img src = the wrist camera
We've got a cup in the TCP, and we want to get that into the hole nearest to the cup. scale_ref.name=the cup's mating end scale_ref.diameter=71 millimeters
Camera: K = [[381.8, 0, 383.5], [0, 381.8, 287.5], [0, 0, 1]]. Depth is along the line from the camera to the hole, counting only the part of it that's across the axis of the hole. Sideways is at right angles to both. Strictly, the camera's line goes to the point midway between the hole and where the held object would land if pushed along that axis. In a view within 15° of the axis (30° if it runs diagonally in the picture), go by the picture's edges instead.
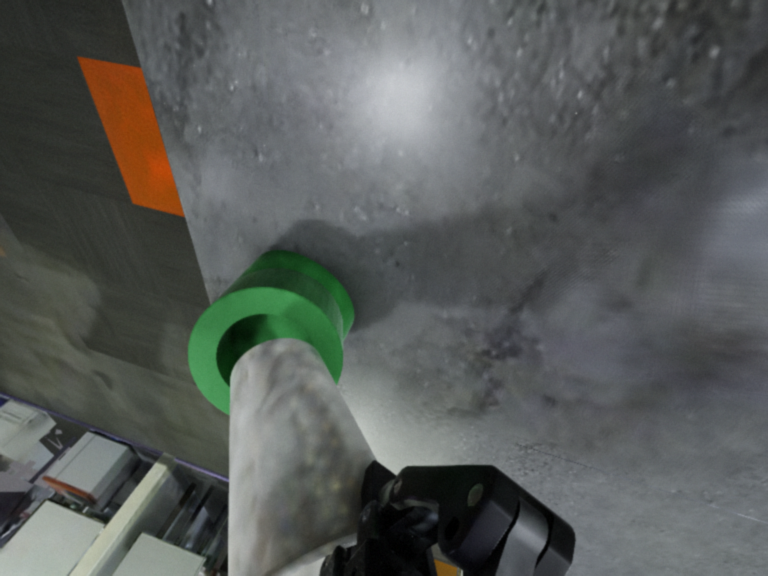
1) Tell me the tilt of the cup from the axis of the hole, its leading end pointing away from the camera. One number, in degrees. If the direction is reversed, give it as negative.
-8.1
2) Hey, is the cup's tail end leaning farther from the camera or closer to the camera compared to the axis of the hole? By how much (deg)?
Farther, 8.1°
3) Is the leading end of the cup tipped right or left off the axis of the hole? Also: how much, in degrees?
Left, 22.2°
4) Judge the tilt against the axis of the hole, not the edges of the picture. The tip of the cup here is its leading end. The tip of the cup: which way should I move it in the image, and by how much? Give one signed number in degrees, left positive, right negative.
-22.2°
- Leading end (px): [277, 372]
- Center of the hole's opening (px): [267, 359]
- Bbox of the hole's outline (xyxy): [216, 313, 316, 402]
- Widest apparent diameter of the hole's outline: 100 px
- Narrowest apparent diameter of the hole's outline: 88 px
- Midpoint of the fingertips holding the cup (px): [376, 488]
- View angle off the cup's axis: 43.7°
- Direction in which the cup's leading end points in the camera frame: [-0.39, -0.51, 0.77]
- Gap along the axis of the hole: 0.0178 m
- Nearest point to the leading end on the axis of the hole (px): [262, 371]
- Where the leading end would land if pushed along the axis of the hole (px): [281, 360]
